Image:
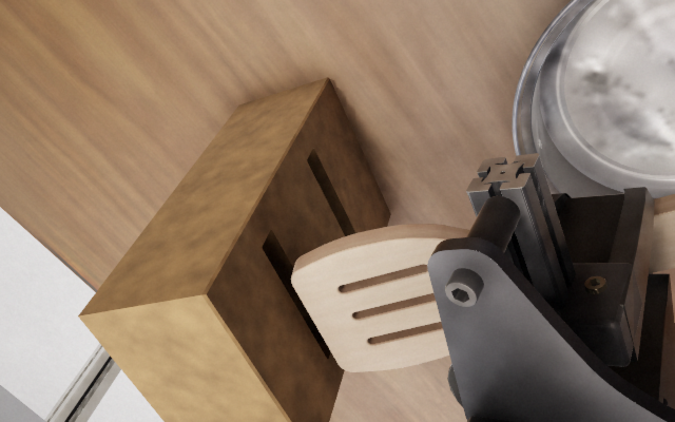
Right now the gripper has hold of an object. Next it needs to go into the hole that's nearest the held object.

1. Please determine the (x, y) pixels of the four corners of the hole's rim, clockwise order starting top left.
[271, 228], [334, 339], [327, 360], [261, 247]
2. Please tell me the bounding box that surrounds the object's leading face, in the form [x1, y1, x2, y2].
[286, 260, 343, 372]
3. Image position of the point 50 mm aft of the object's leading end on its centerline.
[495, 274]
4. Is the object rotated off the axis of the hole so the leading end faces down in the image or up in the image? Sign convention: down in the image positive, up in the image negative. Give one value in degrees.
+5
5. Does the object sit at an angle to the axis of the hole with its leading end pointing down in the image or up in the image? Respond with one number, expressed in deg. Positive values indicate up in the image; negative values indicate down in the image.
-5
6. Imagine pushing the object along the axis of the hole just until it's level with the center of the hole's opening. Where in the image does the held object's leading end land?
[300, 320]
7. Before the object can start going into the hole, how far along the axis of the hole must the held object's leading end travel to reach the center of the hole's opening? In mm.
5 mm
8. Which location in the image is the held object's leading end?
[317, 318]
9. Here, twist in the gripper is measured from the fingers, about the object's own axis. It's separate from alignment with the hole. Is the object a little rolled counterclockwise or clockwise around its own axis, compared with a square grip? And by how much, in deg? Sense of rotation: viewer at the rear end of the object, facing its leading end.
counterclockwise, 1°
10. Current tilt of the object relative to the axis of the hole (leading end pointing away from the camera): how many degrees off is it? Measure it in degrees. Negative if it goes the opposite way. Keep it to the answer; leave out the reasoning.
-6
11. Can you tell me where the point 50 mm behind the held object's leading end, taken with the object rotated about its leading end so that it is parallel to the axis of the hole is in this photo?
[496, 293]
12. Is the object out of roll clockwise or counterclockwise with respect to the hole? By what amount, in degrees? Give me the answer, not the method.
clockwise, 1°
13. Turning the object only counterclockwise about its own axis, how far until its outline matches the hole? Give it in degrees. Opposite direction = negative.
+1
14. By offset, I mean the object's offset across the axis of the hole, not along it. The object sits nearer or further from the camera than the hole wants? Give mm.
Nearer, 2 mm.
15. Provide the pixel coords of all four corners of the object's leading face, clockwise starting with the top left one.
[291, 260], [343, 354], [341, 372], [286, 277]
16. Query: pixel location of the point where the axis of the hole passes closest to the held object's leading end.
[316, 294]
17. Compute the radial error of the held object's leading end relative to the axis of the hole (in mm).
7 mm
